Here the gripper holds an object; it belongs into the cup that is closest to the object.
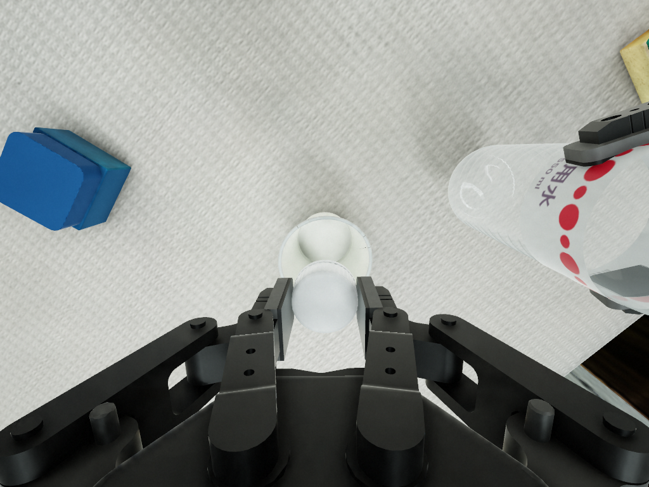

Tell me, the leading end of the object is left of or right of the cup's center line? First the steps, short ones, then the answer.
Leading end at (325, 289), cup at (326, 263)
Gap along the axis ≈ 79.8 mm
Pushed straight in, it lands at (324, 246)
Its miss has a component of 1.6 px left
Scale that way ≈ 1.32 px/mm
Offset = 1.6 / 1.32 = 1.2 mm
Final answer: Left

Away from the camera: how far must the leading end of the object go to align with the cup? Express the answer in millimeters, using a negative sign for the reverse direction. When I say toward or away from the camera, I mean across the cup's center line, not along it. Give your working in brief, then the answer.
Leading end at (325, 289), cup at (326, 263)
Gap along the axis ≈ 79.8 mm
Pushed straight in, it lands at (324, 246)
Its miss has a component of 17.2 px toward the camera
Scale that way ≈ 1.26 px/mm
Offset = 17.2 / 1.26 = 13.7 mm
Final answer: 13.7
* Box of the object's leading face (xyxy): [294, 259, 356, 318]
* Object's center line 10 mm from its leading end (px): (324, 296)
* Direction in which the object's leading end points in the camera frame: [0.02, -0.23, 0.97]
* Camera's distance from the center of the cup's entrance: 25.0 cm
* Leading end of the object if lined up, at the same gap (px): (328, 313)
